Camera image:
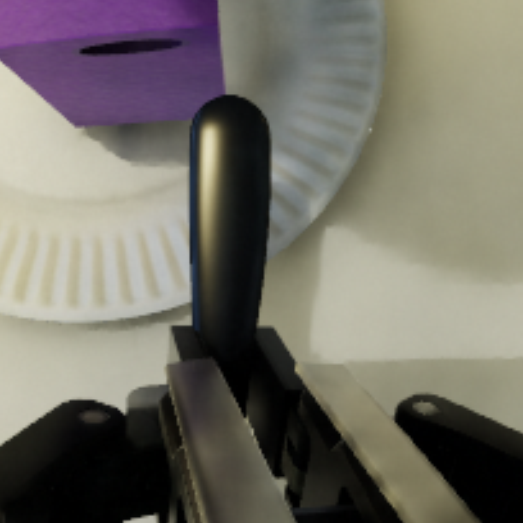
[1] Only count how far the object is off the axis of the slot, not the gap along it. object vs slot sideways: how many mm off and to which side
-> 23 mm, right

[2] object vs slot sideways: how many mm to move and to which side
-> 23 mm, left

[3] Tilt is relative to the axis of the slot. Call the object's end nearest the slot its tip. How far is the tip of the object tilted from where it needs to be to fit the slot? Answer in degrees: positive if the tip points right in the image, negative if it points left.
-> +4°

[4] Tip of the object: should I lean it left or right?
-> Left.

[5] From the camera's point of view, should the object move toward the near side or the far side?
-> Toward the near side.

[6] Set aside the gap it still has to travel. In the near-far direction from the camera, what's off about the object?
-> It's too far from the camera.

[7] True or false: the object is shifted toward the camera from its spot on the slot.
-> False
